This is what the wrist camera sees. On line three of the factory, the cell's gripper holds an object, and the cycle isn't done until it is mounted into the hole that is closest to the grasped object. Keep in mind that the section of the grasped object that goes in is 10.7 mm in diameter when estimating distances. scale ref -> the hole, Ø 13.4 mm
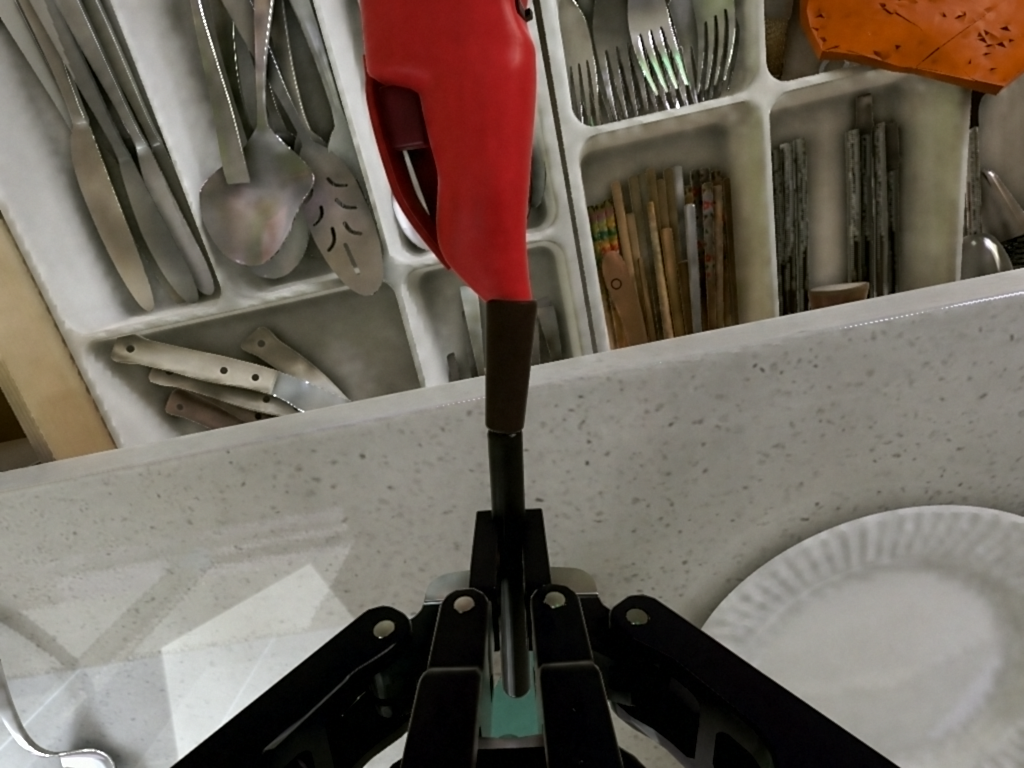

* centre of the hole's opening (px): (508, 751)
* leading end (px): (516, 687)
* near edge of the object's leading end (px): (517, 701)
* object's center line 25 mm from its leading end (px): (513, 633)
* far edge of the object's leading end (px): (516, 675)
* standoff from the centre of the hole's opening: 31.6 mm
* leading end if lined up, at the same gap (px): (505, 688)
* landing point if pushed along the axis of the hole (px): (519, 750)
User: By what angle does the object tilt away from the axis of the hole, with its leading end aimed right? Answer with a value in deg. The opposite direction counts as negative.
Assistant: 0
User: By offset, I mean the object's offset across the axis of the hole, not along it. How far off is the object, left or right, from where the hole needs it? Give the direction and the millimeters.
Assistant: 4.1 mm right
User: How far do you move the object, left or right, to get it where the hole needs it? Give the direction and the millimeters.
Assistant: 4.1 mm left
